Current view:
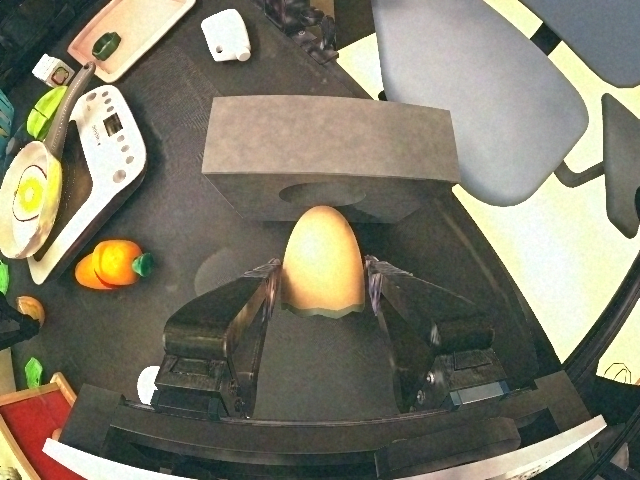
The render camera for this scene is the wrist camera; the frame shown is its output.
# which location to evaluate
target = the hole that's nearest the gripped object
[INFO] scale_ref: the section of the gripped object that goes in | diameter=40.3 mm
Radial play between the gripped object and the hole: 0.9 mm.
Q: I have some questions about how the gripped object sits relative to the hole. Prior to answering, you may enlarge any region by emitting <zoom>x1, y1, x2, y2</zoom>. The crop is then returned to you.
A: <zoom>180, 150, 410, 380</zoom>
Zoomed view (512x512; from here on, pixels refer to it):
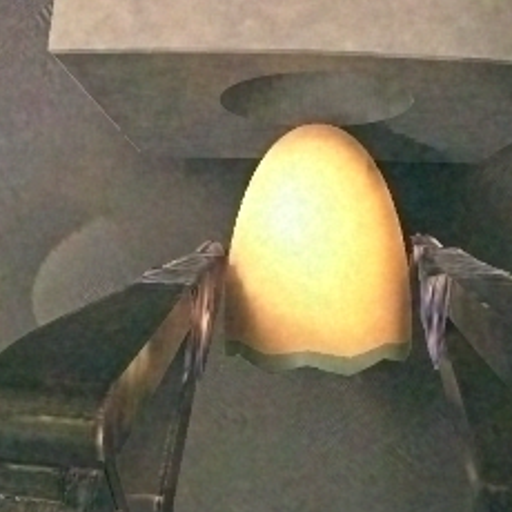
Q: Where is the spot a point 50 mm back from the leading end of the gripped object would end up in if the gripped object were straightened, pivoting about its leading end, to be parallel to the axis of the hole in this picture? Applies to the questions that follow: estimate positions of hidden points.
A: (315, 349)
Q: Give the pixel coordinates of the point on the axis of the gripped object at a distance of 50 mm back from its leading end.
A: (317, 343)
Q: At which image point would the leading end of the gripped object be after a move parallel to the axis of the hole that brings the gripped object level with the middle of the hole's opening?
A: (317, 109)
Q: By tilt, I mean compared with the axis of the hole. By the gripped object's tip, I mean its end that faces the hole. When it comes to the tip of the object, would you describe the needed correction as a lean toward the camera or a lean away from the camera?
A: Away
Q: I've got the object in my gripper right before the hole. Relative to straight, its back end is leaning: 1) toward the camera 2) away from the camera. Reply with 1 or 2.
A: 2
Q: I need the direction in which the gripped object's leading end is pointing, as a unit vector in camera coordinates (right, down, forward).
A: [0.00, -1.00, -0.03]
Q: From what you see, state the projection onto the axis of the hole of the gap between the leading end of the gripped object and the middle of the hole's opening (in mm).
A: 3 mm
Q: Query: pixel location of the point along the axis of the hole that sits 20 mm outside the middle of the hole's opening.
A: (315, 193)
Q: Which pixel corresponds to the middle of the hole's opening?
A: (316, 103)
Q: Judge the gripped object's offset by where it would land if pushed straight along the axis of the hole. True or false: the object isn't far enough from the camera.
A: False
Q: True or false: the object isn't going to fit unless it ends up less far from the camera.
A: True
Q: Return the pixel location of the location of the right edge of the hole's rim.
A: (412, 104)
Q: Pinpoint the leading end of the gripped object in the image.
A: (317, 124)
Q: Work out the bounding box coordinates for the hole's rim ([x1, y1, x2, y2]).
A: [219, 72, 413, 126]
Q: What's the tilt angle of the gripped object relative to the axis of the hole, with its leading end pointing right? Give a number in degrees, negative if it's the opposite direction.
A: -1
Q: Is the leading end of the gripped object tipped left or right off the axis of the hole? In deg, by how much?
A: left, 1°
